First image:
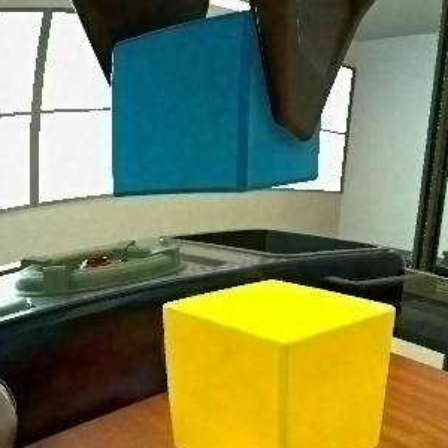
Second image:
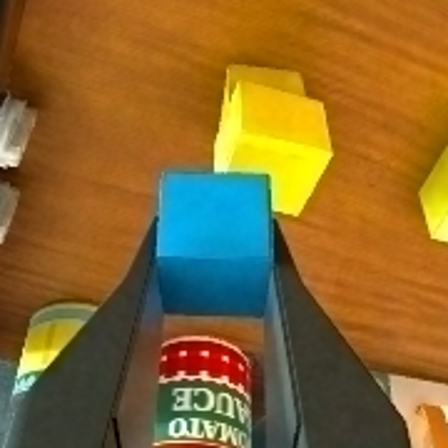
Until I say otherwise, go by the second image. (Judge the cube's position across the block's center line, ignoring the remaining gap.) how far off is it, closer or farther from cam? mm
closer, 6.8 mm
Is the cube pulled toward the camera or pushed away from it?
pulled
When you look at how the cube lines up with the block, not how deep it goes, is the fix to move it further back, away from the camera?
Yes
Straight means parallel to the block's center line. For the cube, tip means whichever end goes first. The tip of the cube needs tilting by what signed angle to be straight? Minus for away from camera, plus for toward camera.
-5.9°
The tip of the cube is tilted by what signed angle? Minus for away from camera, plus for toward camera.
+5.9°
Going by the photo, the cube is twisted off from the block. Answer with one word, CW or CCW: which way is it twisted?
CCW
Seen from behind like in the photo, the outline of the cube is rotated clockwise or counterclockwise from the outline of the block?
counterclockwise
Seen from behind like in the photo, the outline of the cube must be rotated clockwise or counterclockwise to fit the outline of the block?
clockwise
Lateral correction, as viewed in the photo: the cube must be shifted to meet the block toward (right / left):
Right
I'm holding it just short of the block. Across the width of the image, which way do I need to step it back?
To the right.
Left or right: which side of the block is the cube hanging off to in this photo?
left
